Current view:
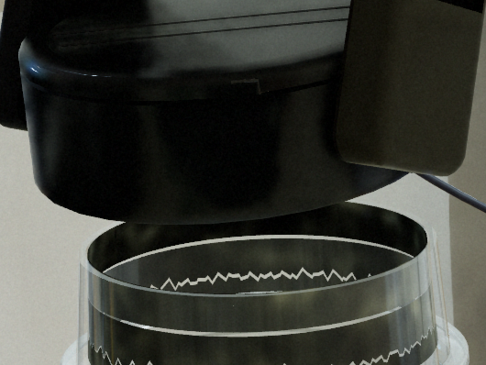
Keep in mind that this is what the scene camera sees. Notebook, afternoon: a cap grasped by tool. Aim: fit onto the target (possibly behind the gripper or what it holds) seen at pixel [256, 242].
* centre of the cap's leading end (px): (233, 158)
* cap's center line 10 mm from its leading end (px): (226, 87)
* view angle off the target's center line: 74°
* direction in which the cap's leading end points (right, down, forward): [0.12, 0.96, 0.26]
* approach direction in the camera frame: [0.07, 0.98, 0.21]
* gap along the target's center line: 10.7 mm
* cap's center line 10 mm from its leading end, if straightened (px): (229, 86)
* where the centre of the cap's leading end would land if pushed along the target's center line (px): (237, 233)
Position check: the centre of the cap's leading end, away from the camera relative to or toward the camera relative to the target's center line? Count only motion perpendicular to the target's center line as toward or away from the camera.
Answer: away
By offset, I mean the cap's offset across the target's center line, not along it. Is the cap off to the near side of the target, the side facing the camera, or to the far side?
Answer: far
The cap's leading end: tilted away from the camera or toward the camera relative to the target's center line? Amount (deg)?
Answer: away, 3°
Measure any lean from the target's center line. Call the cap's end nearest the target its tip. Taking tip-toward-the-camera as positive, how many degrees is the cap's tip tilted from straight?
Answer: -3 degrees
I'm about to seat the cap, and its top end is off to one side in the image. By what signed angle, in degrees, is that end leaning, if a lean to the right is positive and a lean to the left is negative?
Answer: -3°
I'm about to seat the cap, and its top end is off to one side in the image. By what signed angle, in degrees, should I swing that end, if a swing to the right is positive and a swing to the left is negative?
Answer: 3°
